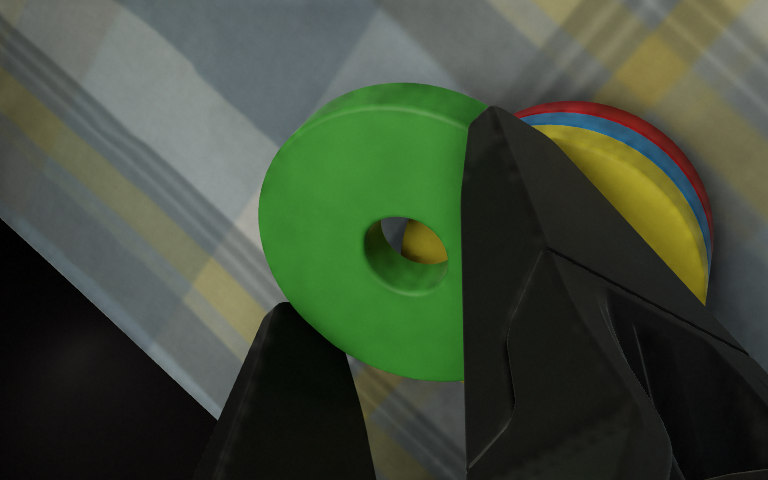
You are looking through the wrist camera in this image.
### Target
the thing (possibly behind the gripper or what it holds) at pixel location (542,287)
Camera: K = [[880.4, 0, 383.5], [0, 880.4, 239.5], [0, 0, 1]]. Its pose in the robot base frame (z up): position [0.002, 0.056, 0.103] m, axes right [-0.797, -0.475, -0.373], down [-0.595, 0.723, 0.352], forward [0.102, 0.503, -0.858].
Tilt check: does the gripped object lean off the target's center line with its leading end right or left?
left
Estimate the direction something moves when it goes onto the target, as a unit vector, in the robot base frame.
[0.00, 0.00, -1.00]
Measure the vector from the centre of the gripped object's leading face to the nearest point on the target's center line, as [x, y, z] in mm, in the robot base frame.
[-18.8, -1.3, 0.0]
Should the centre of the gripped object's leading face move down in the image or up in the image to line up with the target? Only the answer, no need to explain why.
down
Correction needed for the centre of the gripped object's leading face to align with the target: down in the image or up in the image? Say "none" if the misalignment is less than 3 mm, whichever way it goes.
down
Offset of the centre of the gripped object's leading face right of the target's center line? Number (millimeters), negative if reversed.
-16.8
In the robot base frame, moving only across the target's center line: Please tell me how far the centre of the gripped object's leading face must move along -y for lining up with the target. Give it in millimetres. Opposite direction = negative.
1.3
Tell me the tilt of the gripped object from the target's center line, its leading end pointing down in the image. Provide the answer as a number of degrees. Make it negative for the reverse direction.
-11
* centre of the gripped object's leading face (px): (421, 227)
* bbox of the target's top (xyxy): [399, 138, 703, 420]
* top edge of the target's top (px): (553, 136)
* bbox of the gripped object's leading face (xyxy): [281, 80, 578, 350]
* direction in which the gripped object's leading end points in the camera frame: [0.34, -0.52, 0.79]
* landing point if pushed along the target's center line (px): (432, 216)
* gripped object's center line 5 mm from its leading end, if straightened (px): (409, 239)
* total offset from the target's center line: 18.8 mm
